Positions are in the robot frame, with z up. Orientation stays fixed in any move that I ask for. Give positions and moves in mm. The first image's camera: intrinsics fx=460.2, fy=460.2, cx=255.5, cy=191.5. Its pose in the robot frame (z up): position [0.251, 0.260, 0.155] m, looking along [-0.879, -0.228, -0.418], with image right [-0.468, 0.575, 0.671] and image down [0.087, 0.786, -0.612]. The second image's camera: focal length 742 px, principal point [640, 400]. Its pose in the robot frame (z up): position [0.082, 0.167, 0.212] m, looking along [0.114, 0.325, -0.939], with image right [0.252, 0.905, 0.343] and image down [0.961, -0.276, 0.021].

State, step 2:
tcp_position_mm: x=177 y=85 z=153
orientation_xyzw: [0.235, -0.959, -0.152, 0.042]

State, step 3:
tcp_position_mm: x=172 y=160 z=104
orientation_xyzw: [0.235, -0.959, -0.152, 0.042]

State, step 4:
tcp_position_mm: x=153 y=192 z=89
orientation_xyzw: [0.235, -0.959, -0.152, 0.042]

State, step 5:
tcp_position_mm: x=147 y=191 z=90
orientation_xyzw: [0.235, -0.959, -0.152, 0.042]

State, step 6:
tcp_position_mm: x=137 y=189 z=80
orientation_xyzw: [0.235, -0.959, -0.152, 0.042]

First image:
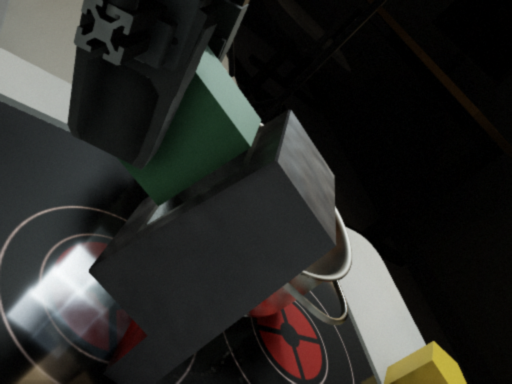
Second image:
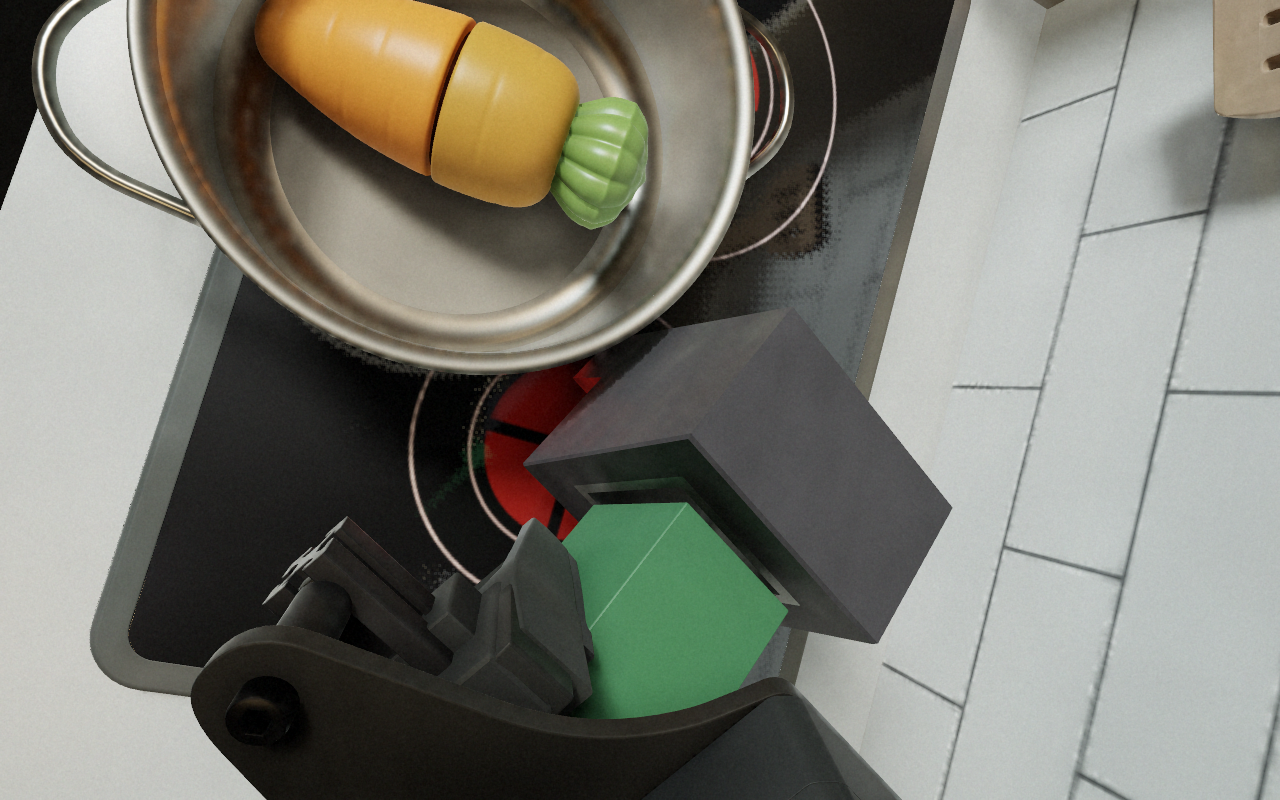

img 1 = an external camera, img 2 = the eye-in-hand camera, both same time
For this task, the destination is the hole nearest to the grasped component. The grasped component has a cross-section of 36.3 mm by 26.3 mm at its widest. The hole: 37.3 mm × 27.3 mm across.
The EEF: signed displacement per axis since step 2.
x=-40 y=104 z=-73

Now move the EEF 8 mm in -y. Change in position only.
x=0 y=-8 z=0
